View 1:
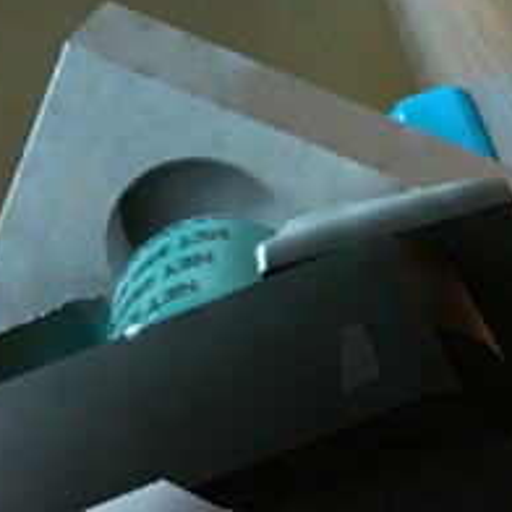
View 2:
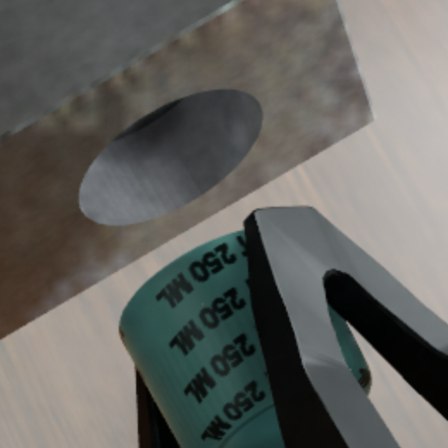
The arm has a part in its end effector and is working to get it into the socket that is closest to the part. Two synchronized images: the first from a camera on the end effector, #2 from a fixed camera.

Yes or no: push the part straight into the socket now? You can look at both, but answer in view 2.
No. Tilt the part's back end 3 deg right, pivoting on its leading end. Move the part 5.2 mm right and 1.2 mm towards the camera. Then slide it straight in.
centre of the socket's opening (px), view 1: (198, 247)
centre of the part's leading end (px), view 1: (221, 311)
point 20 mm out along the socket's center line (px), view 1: (188, 299)
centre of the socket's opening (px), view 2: (171, 158)
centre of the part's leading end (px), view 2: (209, 282)
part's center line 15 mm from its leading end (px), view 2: (250, 359)
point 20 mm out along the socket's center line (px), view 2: (229, 252)
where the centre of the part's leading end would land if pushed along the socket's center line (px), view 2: (146, 178)
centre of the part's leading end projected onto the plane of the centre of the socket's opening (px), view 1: (228, 251)
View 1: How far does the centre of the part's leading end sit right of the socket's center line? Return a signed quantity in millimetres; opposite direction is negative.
+5.4
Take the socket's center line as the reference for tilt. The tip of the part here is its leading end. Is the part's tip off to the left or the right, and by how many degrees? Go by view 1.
The left, 3°
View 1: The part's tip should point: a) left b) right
b
